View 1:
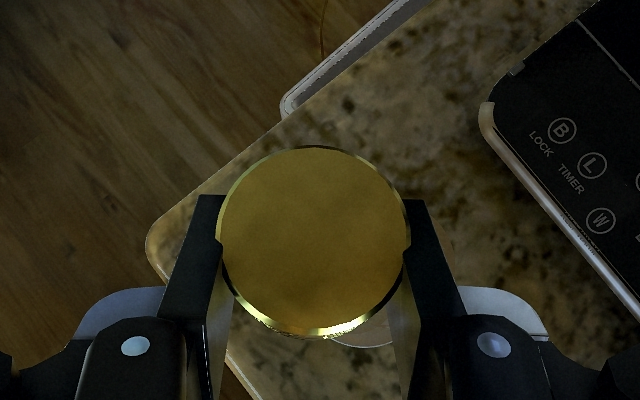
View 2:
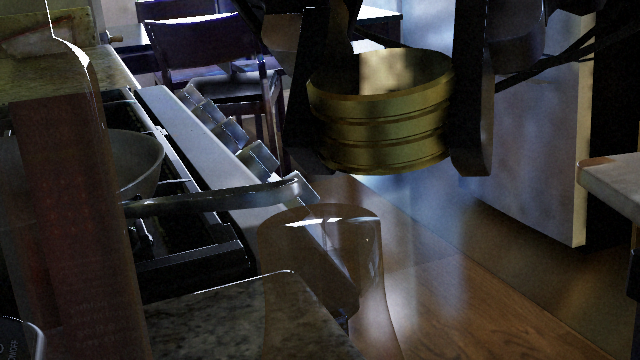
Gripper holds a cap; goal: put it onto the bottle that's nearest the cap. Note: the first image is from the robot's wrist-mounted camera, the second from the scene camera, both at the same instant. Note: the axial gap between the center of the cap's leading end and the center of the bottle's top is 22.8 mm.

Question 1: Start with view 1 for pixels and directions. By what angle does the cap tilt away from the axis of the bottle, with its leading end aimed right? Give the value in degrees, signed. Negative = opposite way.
-1.3
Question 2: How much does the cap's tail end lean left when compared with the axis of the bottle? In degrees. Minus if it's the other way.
-1.3
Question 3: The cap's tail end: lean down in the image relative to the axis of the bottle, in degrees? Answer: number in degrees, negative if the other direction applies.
-7.0
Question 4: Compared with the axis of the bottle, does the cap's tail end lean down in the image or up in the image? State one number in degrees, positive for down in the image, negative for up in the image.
-7.0
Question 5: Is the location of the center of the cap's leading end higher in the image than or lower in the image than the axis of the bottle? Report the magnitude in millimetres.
0 mm
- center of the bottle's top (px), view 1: (391, 263)
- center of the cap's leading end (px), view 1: (312, 255)
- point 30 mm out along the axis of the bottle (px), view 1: (414, 252)
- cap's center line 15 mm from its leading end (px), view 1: (313, 237)
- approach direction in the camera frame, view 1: [-0.01, 0.19, 0.98]
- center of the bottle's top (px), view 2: (318, 226)
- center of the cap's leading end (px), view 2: (389, 143)
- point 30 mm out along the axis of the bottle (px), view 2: (307, 114)
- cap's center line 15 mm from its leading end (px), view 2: (382, 84)
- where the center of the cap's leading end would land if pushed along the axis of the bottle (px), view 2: (393, 231)
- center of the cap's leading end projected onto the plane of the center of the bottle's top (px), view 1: (312, 262)
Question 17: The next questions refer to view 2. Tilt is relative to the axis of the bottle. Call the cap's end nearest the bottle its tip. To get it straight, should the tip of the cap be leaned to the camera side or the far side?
Lean it 6.3° to the camera side.
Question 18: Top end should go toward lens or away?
away
